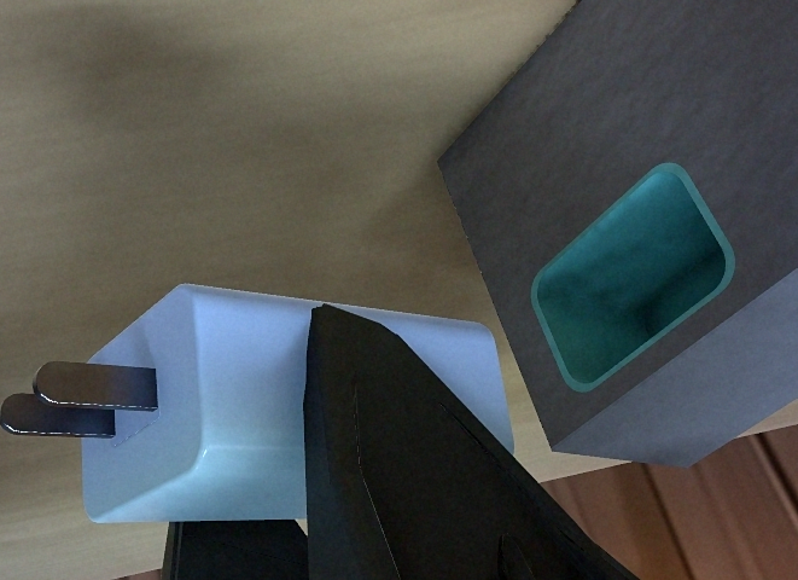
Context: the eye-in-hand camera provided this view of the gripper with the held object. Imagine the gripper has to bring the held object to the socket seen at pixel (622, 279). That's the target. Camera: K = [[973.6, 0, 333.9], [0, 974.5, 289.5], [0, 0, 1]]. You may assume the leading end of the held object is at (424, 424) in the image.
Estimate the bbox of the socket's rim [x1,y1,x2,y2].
[530, 159, 736, 394]
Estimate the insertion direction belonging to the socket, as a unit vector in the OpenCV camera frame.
[0.81, 0.18, 0.56]
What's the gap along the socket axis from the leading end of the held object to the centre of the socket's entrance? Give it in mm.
59.2 mm
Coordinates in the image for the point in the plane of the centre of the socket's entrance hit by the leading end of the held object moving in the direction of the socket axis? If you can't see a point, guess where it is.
(666, 456)
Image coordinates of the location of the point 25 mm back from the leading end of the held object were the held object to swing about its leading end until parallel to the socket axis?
(287, 406)
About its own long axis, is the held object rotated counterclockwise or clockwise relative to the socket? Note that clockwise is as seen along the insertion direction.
clockwise
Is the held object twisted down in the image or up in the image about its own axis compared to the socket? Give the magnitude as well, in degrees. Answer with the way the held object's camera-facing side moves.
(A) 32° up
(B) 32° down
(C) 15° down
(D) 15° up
C
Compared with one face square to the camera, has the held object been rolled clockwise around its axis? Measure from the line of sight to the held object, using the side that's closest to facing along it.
no
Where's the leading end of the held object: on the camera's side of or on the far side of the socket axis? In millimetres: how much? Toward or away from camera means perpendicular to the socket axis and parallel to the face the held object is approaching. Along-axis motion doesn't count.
18.4 mm to the camera's side
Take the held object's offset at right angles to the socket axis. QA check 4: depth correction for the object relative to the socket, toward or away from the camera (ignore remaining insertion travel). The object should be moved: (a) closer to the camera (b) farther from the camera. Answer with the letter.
b
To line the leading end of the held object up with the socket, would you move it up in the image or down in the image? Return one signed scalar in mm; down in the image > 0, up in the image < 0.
-31.7
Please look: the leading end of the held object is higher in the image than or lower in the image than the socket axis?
lower
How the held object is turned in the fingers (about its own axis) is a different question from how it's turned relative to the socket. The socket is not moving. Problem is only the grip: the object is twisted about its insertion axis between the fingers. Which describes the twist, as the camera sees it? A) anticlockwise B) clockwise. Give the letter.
B
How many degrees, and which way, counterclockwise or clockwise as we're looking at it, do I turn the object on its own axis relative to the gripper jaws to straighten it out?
15 degrees counterclockwise
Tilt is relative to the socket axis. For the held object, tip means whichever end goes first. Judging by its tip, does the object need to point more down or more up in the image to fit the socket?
down
